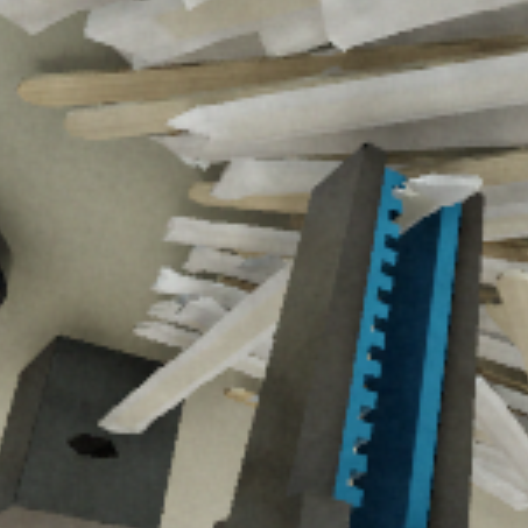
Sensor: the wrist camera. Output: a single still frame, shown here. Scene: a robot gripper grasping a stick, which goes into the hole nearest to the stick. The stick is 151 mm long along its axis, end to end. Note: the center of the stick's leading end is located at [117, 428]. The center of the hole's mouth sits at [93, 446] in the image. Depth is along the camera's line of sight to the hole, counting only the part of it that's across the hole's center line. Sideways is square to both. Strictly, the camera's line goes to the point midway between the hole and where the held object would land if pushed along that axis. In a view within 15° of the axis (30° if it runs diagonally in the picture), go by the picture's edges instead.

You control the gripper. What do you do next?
Swing the stick's back end 2.1° toward the bottom of the picture, pivoting on its leading end. Move the stick 0.9 mm toward the bottom of the picture and 7.0 mm toward the viewer. Then push it straight in.
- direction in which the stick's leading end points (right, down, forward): [-0.51, 0.41, 0.75]
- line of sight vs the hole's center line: 19.4°
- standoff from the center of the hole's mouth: 1.2 mm
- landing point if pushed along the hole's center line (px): [115, 429]
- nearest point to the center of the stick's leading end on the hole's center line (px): [95, 446]
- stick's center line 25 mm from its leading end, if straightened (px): [152, 406]
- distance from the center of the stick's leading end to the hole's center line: 7.1 mm
